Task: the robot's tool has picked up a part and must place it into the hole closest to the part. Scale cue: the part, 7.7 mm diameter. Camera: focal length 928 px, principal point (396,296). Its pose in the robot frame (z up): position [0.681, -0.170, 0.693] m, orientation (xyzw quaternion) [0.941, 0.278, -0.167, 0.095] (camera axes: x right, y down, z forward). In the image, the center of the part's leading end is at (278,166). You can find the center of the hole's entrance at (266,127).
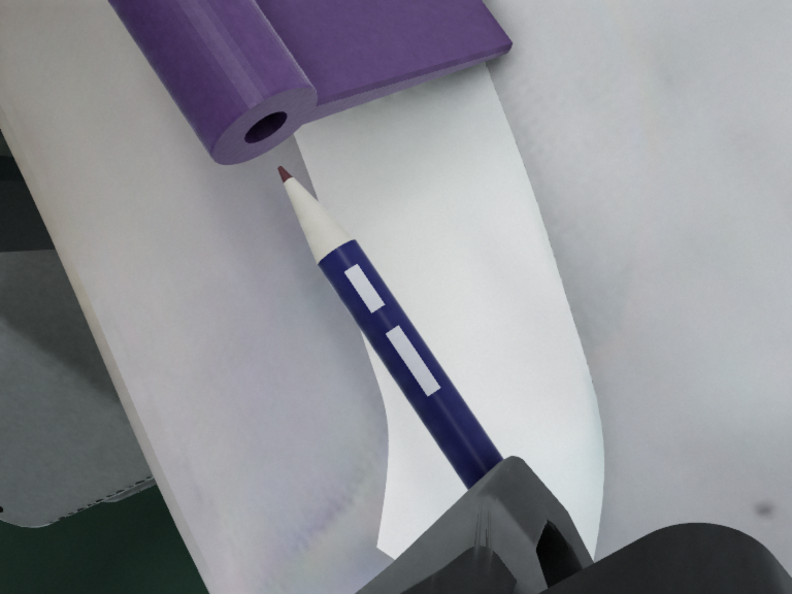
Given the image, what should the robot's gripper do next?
Swing the part's back end 2° towards the camera, pivoting on its leading end. Move the part 1.9 mm right and 5.1 mm away from the camera. Then slide it straight in.
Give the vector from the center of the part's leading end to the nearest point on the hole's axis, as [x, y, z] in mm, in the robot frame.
[-0.1, -0.1, -5.4]
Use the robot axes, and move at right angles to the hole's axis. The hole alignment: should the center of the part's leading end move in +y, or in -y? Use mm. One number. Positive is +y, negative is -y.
-0.1
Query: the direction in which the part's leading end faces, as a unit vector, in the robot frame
[-0.92, 0.38, 0.04]
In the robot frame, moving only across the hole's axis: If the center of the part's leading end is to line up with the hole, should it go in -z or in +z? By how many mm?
-z, 5.4 mm
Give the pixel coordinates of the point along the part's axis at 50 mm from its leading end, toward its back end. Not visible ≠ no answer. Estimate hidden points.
(446,415)
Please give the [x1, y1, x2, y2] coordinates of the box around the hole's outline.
[244, 111, 287, 143]
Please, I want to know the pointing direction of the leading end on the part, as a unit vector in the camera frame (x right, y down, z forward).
[-0.56, -0.82, 0.10]
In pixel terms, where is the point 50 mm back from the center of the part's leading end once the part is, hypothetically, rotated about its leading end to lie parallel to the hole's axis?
(446,416)
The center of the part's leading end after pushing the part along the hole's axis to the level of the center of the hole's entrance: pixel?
(250,124)
